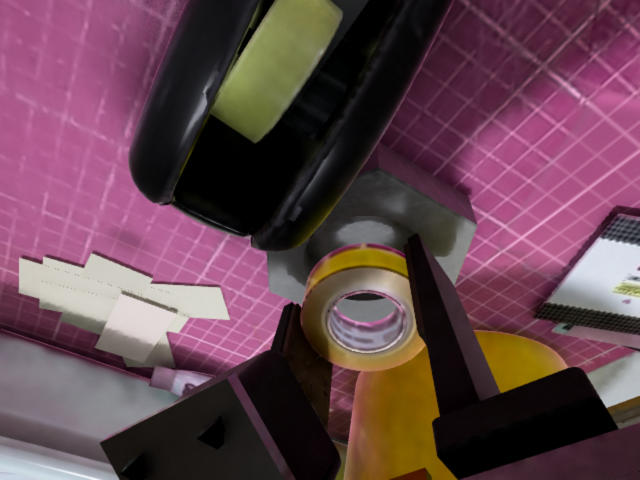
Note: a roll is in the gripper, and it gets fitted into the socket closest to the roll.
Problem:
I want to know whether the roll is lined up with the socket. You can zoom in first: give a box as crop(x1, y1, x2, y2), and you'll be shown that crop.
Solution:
crop(260, 160, 480, 380)
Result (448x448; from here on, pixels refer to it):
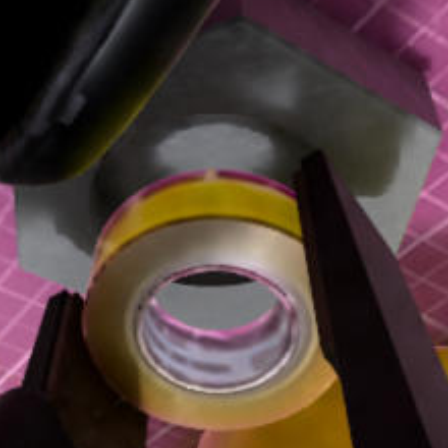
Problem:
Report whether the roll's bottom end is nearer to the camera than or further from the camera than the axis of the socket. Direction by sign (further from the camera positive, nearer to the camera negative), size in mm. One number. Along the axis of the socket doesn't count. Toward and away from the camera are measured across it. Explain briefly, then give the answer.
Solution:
Leading end at (215, 276), socket at (211, 208)
Gap along the axis ≈ 13.7 mm
Pushed straight in, it lands at (213, 221)
Its miss has a component of 12.8 px further from the camera
Scale that way ≈ 3.57 px/mm
Offset = 12.8 / 3.57 = 3.6 mm
=> 3.6
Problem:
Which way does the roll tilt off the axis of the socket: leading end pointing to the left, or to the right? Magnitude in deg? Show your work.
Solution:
Leading end at (215, 276)
10 mm back along its center line: (215, 310)
If it were straight, that would be at (217, 321)
The difference has a component of 0.8 px to the left
At about 5.8 px/mm, that's 0.8 / 5.8 = 0.1 mm
Its tail end leans asin(0.1 / 10) = 1° that way, so its leading end points to the right
=> 1 deg right
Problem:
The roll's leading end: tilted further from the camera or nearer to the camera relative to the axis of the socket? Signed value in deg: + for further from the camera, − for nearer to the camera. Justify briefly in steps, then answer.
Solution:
If it were straight, the roll would be seen about 51° from end-on
It's seen about 35° from end-on
Its tail end leans 51 - 35 = 16° nearer to the camera, so its leading end points further from the camera
=> 16
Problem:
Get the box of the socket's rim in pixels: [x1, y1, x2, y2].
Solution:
[87, 113, 337, 286]
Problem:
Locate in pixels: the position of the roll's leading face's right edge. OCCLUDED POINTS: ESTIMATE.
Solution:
(341, 275)
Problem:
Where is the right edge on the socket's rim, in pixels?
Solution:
(338, 205)
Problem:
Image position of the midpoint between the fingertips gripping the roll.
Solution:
(216, 281)
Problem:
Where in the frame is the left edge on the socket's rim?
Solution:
(88, 211)
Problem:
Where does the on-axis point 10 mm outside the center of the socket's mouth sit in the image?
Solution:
(213, 248)
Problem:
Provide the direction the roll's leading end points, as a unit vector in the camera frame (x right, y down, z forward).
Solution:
[0.09, -0.47, 0.88]
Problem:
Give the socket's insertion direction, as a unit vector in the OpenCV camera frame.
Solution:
[0.05, -0.69, 0.72]
